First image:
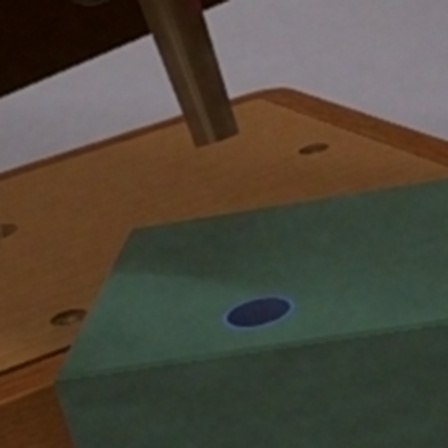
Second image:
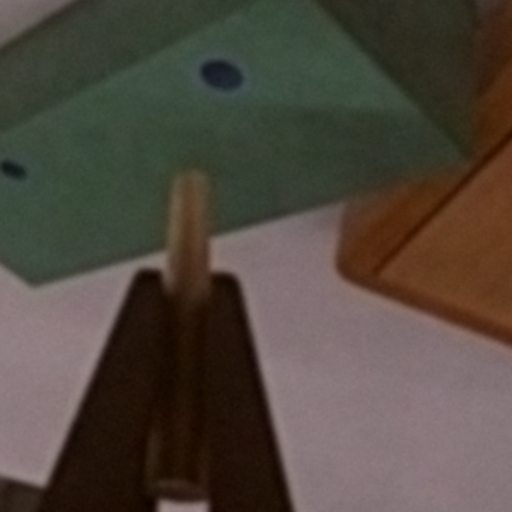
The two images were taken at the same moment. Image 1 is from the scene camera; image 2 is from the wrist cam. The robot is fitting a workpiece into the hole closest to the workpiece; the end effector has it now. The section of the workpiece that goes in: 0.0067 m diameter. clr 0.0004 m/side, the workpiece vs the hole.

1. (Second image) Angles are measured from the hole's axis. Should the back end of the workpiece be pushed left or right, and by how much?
Left, 13°
